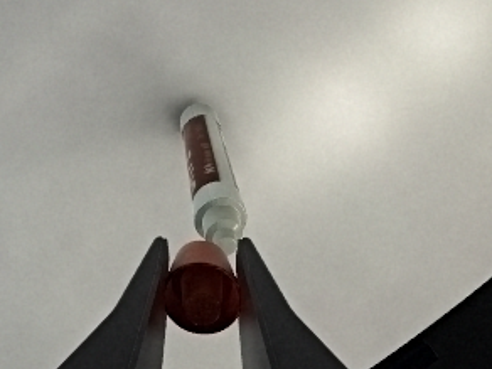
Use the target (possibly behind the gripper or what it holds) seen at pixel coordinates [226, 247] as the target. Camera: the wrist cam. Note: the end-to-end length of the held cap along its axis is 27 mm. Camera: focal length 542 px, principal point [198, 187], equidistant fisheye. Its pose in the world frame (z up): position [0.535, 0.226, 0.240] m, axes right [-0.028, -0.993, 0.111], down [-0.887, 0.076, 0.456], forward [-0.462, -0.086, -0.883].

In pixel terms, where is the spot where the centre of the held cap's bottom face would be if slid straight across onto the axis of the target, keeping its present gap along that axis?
[234, 277]

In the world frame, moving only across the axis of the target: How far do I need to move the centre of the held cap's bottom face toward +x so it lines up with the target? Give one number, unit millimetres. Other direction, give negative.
-4.9

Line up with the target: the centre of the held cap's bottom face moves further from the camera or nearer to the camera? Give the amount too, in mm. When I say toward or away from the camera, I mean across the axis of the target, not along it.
6.5 mm further

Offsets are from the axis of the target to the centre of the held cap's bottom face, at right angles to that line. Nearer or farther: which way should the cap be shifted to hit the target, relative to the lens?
Farther

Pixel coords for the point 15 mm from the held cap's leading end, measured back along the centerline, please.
[198, 289]

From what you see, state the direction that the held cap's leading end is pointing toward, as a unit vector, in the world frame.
[-0.23, -0.16, -0.96]

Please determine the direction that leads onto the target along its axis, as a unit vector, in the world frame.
[0.00, 0.00, -1.00]

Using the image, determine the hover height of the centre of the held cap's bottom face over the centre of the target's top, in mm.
15.0

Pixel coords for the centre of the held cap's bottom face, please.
[202, 265]

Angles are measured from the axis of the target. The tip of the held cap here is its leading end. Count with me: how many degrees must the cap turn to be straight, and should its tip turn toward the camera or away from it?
15 degrees, toward the camera.

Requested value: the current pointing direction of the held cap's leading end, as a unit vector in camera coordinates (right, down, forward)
[0.06, -0.25, 0.97]

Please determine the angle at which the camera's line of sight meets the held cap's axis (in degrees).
23

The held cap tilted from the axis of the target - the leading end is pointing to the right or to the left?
right

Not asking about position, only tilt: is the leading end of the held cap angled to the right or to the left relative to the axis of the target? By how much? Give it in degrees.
7° right

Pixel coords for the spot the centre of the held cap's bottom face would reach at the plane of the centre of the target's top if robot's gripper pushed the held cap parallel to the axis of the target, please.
[196, 235]

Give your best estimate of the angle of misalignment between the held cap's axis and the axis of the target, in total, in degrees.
16
